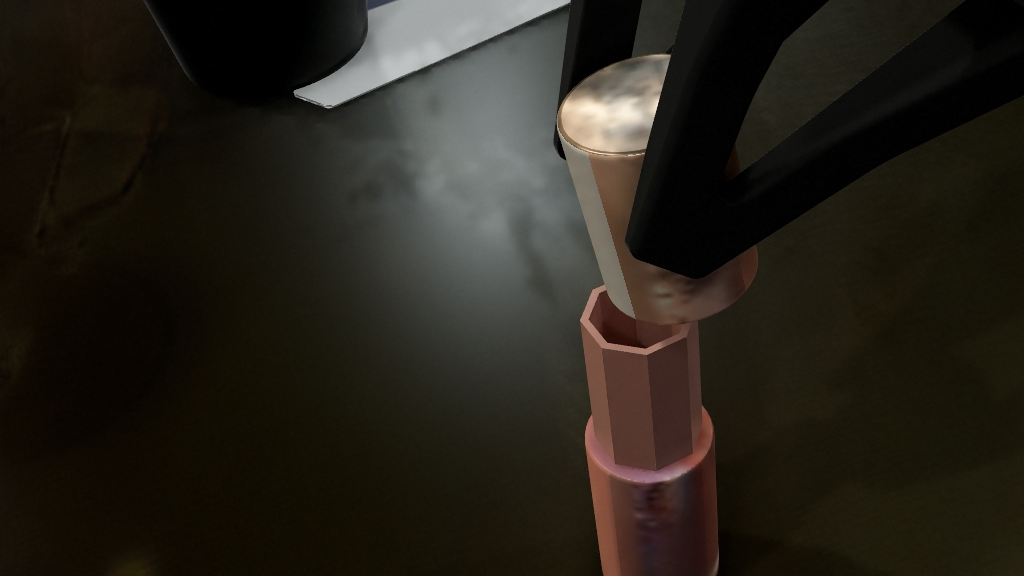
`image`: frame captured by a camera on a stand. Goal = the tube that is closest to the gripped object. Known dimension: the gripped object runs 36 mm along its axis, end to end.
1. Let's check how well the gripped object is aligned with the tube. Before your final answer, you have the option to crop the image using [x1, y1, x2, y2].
[450, 86, 940, 576]
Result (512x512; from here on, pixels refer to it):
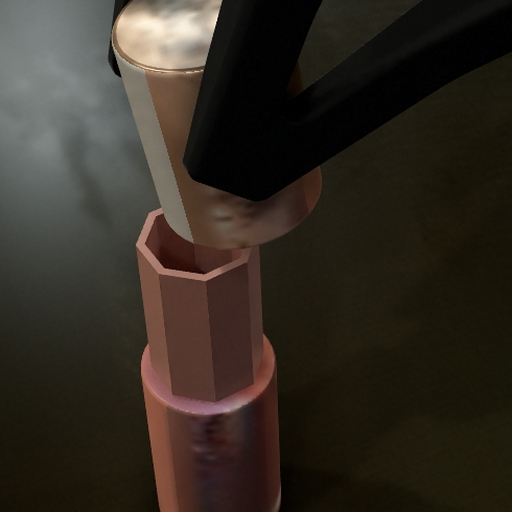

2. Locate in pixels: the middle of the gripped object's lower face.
(241, 194)

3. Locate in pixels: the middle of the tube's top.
(196, 236)

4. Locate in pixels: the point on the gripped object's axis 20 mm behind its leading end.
(217, 99)

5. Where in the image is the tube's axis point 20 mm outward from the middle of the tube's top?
(188, 148)

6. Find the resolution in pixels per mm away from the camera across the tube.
4.1

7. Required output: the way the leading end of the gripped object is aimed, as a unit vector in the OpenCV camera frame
[0.26, 0.72, 0.65]

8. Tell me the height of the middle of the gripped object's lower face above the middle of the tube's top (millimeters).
13

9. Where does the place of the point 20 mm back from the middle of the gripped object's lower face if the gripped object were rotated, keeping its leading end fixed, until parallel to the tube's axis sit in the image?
(236, 98)

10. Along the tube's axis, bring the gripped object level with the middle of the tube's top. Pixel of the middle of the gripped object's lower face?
(245, 250)

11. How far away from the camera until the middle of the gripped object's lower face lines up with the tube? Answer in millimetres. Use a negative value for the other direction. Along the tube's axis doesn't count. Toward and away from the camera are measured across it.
4

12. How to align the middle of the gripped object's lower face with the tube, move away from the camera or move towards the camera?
Away

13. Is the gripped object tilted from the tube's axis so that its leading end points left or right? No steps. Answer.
Right

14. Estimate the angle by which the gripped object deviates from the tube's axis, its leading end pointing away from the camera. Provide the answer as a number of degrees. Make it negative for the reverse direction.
-1.2
